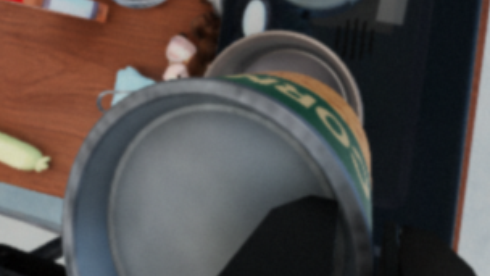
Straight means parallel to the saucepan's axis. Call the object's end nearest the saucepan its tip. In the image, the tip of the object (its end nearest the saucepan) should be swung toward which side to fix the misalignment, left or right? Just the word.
left

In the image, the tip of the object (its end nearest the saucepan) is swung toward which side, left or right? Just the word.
right

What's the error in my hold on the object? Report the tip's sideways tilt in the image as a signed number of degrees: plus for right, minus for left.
3°

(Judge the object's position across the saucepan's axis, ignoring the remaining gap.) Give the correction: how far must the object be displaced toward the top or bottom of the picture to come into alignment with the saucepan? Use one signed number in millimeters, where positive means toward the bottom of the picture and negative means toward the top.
-9 mm

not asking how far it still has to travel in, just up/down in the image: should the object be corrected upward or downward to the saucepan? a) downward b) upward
b

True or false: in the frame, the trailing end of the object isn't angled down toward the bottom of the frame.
False

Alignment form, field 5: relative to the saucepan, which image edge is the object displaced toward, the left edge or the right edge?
Right edge

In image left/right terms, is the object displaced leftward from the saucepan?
No

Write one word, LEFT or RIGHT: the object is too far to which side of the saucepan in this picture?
RIGHT
